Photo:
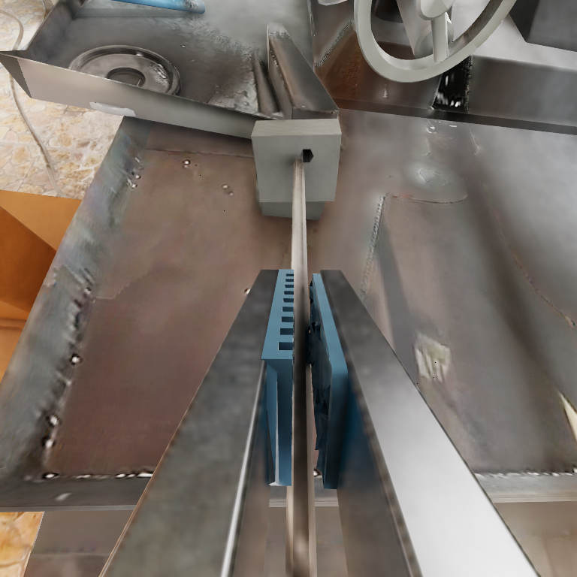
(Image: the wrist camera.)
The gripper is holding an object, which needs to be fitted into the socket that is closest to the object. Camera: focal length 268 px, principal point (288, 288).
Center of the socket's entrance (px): (306, 156)
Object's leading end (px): (298, 163)
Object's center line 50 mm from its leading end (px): (299, 223)
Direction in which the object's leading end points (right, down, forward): [0.02, -0.78, 0.63]
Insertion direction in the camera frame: [0.04, -0.76, 0.65]
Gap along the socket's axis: 4.9 mm
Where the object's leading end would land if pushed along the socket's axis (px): (298, 159)
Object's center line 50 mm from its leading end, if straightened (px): (297, 221)

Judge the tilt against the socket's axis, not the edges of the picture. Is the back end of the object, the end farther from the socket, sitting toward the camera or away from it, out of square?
Away from it

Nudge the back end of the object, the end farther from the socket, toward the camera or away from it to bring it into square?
Toward the camera

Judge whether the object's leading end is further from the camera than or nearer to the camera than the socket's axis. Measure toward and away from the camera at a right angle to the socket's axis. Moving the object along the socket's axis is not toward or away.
Further

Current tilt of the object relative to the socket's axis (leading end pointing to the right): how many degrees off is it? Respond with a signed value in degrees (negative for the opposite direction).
-1.0
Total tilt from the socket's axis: 1.8°
